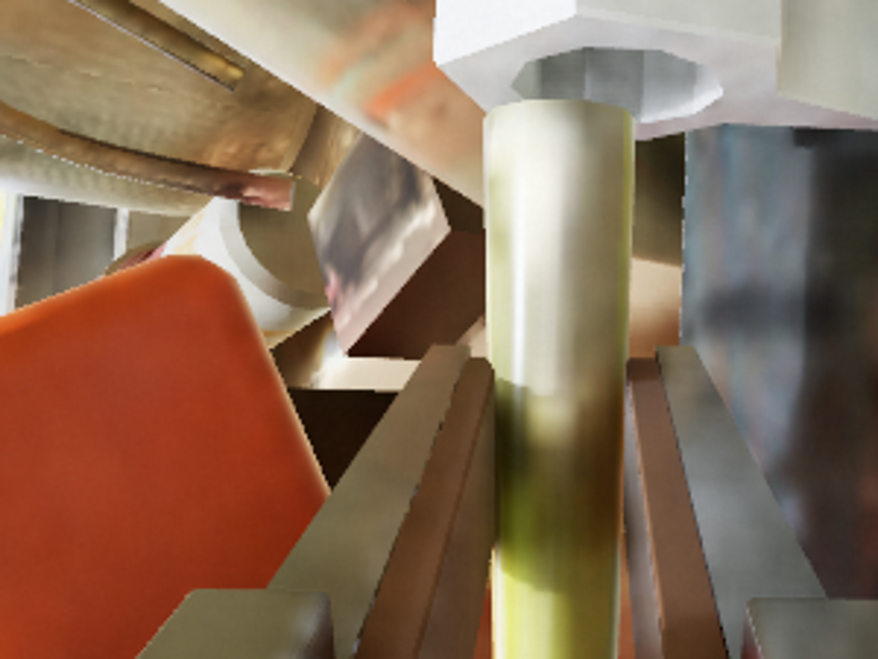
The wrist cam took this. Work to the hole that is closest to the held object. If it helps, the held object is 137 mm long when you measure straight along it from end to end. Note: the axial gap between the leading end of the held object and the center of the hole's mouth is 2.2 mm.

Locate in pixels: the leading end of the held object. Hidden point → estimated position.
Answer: [559, 119]
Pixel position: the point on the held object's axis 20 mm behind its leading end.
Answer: [558, 331]
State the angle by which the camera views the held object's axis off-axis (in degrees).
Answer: 77
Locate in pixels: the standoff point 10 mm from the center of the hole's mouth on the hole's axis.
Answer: [612, 197]
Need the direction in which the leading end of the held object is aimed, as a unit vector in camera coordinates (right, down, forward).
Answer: [0.01, -1.00, 0.03]
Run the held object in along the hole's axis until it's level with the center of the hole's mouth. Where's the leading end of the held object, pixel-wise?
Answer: [560, 97]
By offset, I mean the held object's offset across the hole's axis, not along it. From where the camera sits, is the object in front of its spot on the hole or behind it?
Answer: behind
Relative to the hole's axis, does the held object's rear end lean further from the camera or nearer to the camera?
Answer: Further
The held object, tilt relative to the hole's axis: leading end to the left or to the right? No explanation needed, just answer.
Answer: Left
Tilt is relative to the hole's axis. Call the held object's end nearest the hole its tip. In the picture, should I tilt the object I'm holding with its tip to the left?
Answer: No
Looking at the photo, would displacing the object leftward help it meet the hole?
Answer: No
